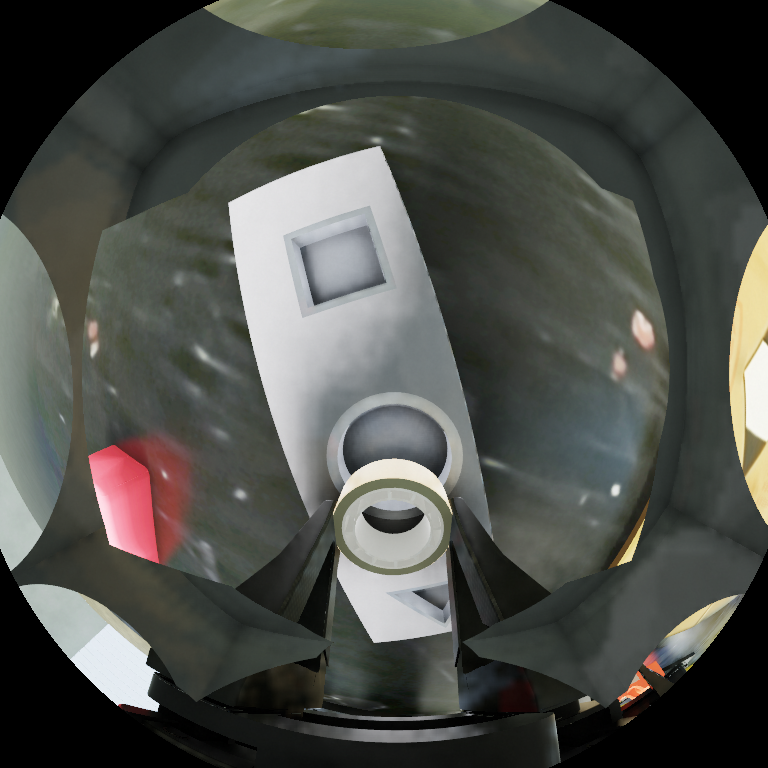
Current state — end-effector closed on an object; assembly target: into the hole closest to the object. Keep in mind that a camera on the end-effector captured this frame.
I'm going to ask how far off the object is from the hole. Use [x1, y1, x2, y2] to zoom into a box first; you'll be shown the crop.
[220, 320, 550, 650]
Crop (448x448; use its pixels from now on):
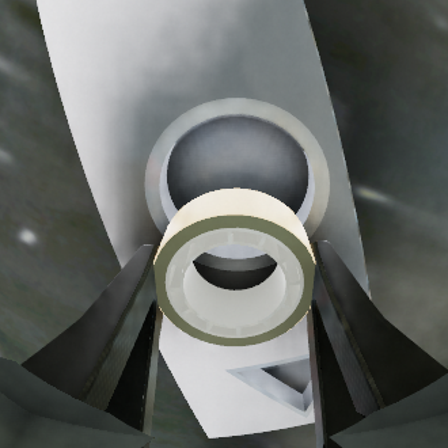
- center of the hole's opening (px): [236, 191]
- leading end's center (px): [235, 255]
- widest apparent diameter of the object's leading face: 145 px
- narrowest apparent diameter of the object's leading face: 123 px
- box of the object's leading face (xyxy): [163, 187, 308, 311]
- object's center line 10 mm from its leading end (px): [234, 273]
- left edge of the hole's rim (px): [159, 185]
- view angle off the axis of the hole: 20°
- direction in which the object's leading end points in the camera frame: [0.04, -0.09, 1.00]
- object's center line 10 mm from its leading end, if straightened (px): [234, 273]
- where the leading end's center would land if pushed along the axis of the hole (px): [235, 253]
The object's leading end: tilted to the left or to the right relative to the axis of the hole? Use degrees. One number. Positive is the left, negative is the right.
1
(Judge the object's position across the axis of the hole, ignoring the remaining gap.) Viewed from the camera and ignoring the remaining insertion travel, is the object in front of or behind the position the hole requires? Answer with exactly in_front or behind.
behind
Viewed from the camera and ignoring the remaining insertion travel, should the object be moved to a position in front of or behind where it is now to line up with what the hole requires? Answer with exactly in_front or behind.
in_front
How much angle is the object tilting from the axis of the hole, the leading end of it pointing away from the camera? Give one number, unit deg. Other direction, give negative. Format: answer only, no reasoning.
0
